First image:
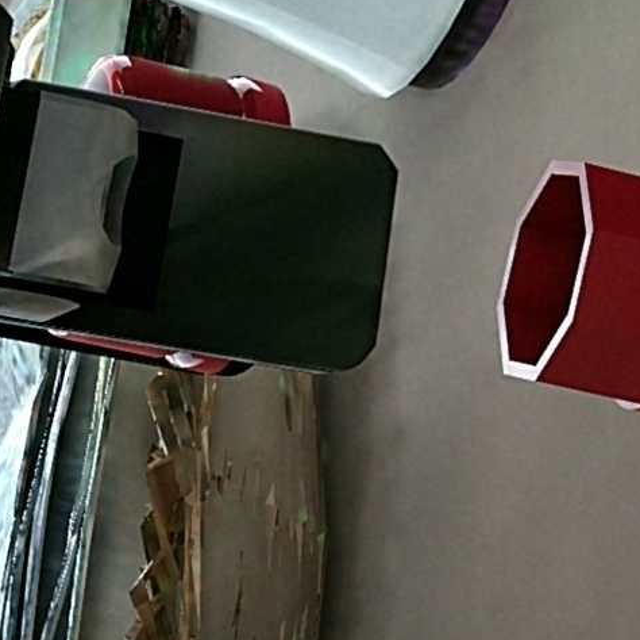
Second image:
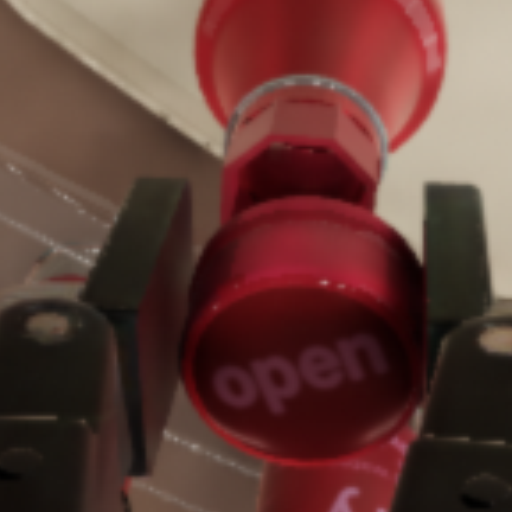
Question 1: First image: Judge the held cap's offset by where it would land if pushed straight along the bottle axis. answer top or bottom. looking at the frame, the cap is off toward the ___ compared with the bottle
bottom

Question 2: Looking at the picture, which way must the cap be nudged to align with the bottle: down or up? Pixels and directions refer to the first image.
Up

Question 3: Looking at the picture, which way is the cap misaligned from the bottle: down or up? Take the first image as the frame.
Down

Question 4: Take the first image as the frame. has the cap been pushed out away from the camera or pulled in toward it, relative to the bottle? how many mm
pushed out away from the camera, 3 mm
